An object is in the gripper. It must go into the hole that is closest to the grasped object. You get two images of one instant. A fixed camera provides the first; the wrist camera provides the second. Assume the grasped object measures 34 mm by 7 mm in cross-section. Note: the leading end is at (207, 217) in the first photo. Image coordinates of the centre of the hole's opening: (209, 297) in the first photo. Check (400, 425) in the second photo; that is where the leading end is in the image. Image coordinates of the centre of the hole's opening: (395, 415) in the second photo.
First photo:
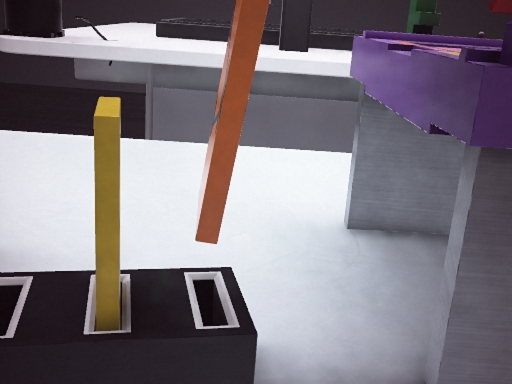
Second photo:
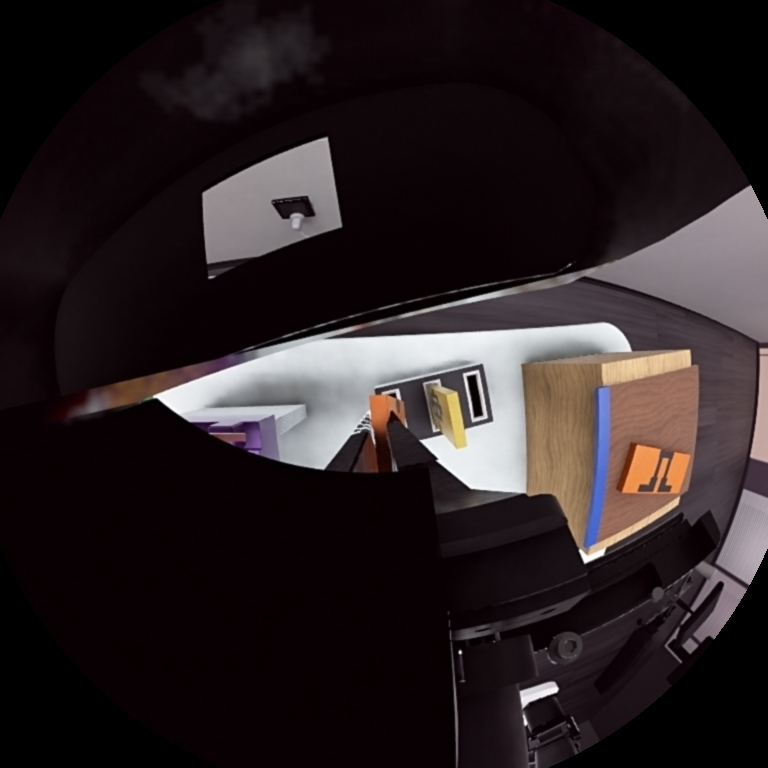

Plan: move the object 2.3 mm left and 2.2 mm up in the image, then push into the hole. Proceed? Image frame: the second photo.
Not yet. Tilt the object's back end 8 degrees right and 9 degrees down in the image, pivoting on its leading end. Twist it 7 degrees counterclockwise, as seen from its back end. Then make that move, and slide it straight in.
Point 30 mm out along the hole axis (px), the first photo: (213, 216)
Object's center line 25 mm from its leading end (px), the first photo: (220, 149)
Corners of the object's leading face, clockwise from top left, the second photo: (393, 402), (403, 401), (407, 448), (397, 449)
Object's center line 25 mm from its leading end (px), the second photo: (397, 427)
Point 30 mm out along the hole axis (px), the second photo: (397, 422)
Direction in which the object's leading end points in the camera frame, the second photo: [0.14, 0.09, 0.99]
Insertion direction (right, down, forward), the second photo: [0.00, -0.06, 1.00]
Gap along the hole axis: 28.9 mm
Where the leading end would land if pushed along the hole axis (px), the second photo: (398, 418)
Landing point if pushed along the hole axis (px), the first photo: (203, 294)
